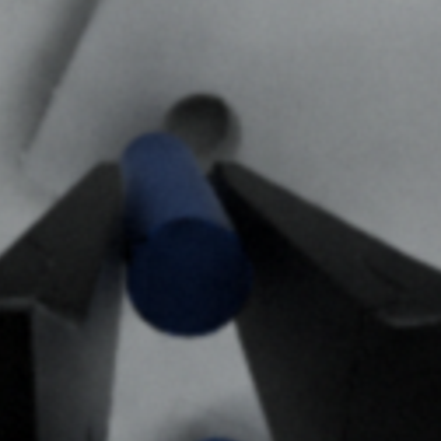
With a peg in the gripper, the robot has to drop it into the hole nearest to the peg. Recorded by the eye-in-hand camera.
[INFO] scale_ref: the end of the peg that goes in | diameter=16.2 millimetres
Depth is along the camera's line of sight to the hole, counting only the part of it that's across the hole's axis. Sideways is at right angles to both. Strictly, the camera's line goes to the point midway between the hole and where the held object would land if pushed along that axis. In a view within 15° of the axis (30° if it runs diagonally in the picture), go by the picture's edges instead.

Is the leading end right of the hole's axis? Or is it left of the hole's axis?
Left

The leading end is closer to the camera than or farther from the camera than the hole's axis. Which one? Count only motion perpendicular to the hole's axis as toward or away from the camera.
Farther

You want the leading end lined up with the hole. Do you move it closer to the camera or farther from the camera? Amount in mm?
Closer, 2 mm

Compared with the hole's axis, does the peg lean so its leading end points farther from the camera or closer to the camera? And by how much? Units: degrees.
Closer, 1°

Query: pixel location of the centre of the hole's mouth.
x=201, y=134

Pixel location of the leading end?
x=156, y=169

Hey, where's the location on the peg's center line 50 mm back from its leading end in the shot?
x=193, y=279

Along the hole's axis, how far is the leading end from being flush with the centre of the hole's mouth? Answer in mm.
Unclear at this size: roughly 0 to 7 mm. A closer look would settle it.

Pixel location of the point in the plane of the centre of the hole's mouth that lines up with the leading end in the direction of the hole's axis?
x=156, y=166

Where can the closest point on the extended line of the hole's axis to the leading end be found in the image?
x=202, y=136
